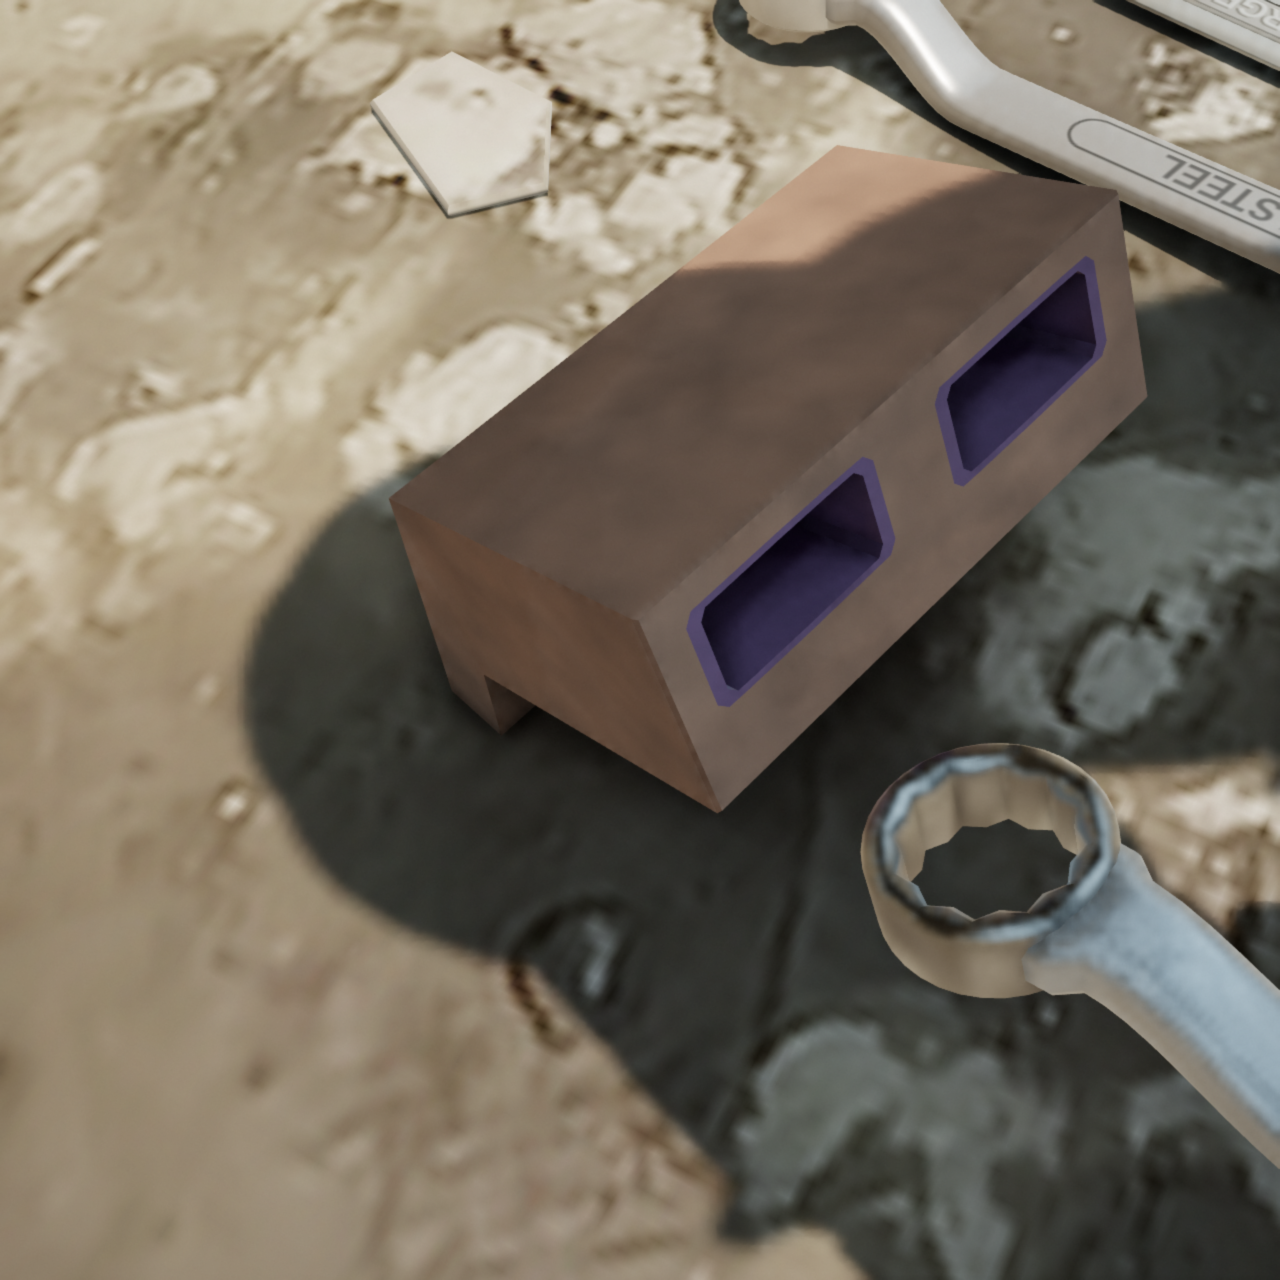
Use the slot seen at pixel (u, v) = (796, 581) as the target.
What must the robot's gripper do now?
Swing the held object's rear end 3.6° toward the viewer, pivoting on its leading end. Move the held object 19 mm toward the top of the picture. Then guide it straight in.

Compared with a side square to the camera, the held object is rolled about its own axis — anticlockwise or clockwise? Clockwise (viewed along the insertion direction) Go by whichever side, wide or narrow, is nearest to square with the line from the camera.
Clockwise
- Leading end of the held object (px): (895,811)
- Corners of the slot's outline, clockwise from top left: (697,613), (860,466), (885,552), (731,697)
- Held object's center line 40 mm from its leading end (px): (1233,1004)
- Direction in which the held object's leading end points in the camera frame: [-0.67, -0.37, 0.64]
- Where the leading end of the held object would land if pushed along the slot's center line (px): (726,721)
